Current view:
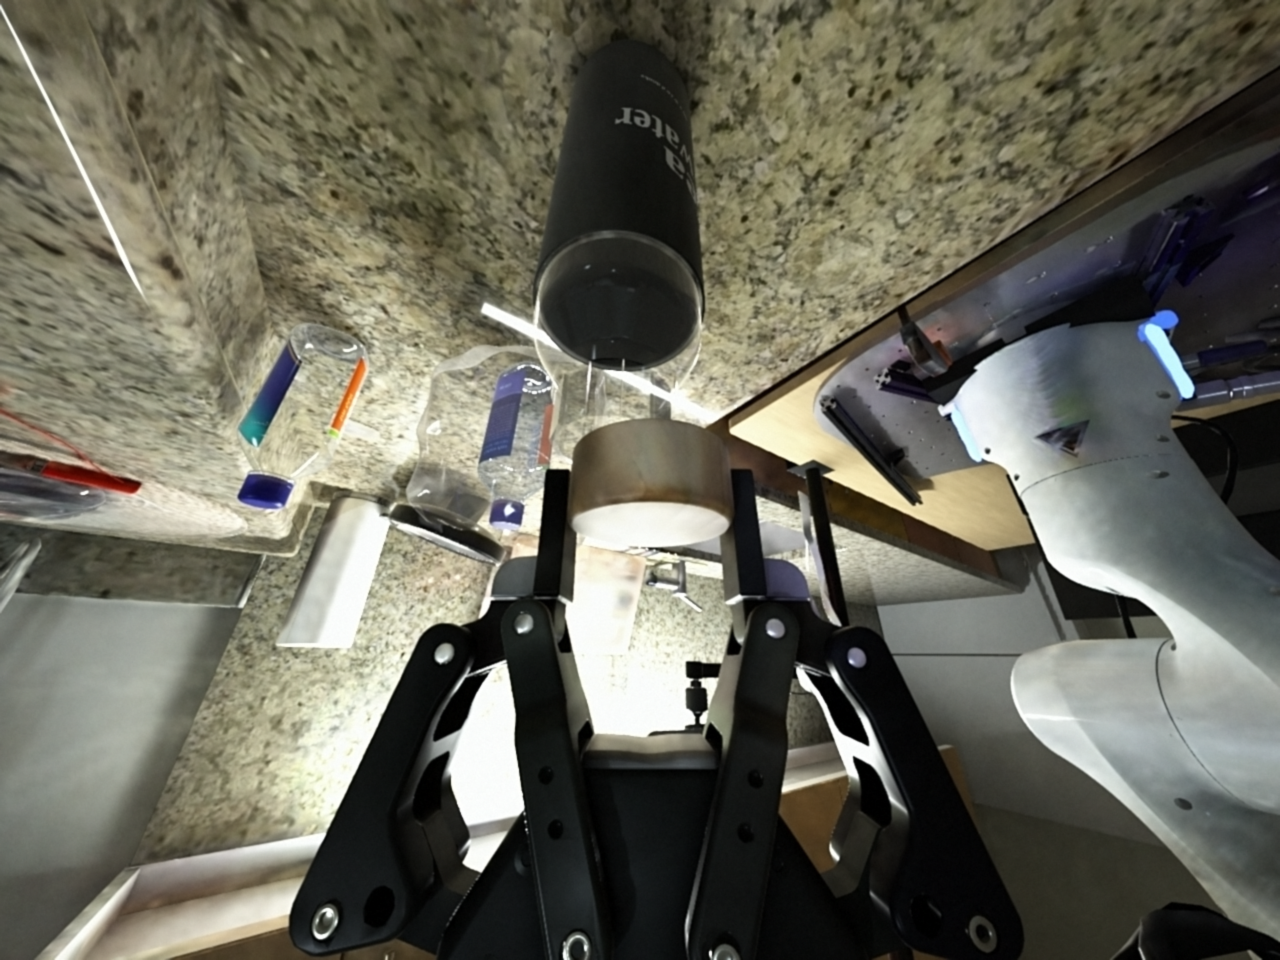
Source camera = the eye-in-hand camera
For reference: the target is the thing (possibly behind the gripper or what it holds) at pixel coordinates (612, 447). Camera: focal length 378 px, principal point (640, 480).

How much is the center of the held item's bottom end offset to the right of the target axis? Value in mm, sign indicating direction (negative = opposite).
+12.9
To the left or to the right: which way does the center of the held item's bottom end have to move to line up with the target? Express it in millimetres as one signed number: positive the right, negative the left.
-12.9
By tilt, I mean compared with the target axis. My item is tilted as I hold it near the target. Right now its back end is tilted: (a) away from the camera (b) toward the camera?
a
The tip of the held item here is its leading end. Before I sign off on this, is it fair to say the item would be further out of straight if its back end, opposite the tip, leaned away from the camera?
Yes
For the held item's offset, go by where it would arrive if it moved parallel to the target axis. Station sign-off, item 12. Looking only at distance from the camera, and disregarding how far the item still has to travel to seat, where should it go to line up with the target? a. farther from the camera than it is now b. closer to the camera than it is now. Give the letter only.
a
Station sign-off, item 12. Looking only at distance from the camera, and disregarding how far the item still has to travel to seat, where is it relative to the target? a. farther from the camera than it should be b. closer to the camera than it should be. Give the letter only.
b
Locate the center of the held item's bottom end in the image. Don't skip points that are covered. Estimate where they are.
(650, 459)
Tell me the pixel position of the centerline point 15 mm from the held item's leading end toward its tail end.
(650, 502)
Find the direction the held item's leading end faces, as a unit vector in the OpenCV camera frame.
[0.01, -0.92, 0.40]
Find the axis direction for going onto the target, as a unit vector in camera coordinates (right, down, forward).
[0.02, -0.90, 0.43]
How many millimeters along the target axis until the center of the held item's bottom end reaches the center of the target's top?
8.8 mm
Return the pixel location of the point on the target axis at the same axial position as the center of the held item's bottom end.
(610, 469)
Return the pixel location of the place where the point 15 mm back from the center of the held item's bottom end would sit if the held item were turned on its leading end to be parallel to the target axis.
(649, 502)
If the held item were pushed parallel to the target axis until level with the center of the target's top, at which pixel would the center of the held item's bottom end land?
(650, 435)
